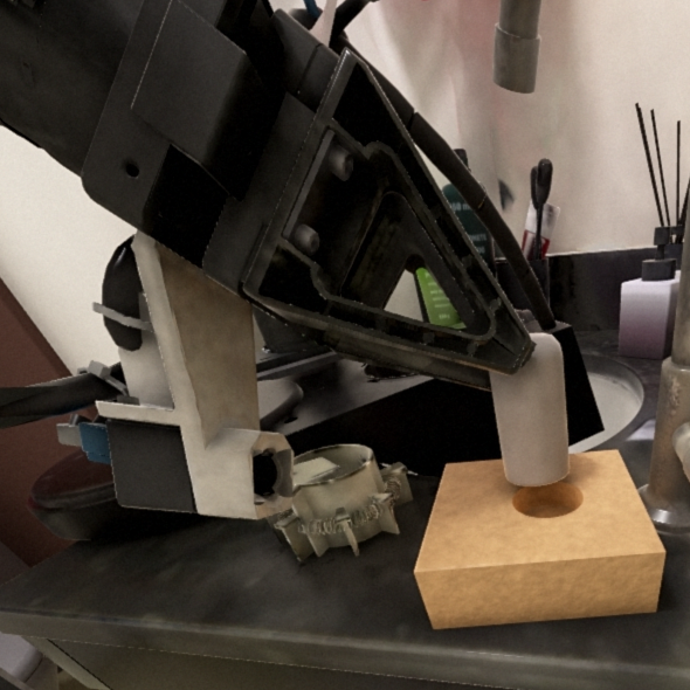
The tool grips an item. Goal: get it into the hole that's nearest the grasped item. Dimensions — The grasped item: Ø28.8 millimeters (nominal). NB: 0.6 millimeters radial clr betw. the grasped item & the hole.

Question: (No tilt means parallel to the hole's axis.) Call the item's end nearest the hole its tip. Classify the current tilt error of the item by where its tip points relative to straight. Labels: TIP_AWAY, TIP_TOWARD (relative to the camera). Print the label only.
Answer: TIP_TOWARD

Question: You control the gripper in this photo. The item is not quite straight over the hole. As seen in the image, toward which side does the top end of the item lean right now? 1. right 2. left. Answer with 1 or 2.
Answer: 2

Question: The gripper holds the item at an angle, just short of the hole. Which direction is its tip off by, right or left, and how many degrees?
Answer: Right, 2 degrees

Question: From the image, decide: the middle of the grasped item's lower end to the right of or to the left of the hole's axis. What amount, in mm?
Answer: Left, 3.6 mm

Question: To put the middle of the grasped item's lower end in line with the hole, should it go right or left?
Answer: Right

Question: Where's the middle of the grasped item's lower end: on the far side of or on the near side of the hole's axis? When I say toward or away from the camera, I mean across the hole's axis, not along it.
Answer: Far side

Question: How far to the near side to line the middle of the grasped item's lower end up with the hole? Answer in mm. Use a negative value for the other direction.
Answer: 16.7

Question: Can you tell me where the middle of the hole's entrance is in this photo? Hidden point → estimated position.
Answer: (547, 498)

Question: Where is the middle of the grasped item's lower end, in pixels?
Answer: (537, 474)

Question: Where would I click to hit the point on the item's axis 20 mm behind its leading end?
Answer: (532, 429)

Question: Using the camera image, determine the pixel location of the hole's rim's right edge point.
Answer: (583, 495)

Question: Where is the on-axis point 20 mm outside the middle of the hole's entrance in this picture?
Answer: (544, 453)

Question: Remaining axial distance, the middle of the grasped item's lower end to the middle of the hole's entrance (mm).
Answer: 2.7 mm

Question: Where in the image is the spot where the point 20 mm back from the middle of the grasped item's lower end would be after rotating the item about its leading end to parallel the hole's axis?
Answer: (534, 431)

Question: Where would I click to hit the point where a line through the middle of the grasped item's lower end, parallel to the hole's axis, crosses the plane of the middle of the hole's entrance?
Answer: (538, 480)
